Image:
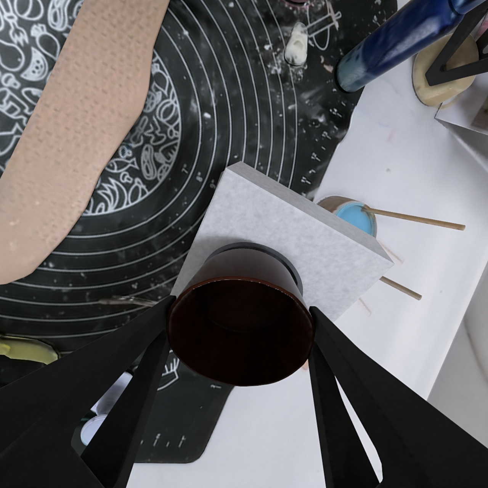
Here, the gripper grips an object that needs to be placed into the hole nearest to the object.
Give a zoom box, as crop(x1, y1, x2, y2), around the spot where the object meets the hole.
crop(140, 130, 380, 370)
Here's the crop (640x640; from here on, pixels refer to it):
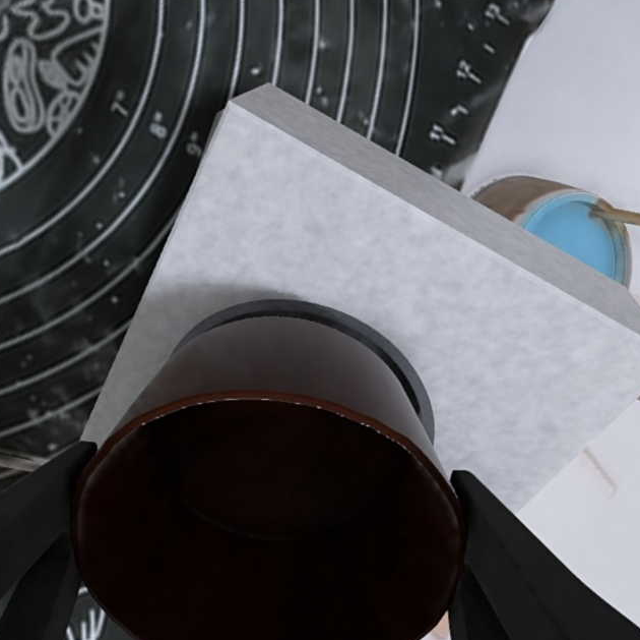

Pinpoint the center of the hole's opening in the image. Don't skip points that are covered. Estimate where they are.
(290,425)

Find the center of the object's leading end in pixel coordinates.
(277,434)

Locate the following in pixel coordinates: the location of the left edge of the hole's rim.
(170,384)

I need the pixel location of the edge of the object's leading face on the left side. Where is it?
(146,401)

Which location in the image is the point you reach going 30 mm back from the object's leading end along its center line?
(265,549)

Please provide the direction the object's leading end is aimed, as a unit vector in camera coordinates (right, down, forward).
[0.07, -0.43, 0.90]

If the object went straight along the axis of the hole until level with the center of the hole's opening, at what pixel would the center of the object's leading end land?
(292,391)

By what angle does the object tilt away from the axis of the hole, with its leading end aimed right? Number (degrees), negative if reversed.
-8

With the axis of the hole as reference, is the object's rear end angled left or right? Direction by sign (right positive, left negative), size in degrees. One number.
8

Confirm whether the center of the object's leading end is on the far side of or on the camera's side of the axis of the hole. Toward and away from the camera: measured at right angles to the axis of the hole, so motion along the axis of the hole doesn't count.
camera's side

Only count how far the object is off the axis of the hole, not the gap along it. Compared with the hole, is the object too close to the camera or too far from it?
Too close

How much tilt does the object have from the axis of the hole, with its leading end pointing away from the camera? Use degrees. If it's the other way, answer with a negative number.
2
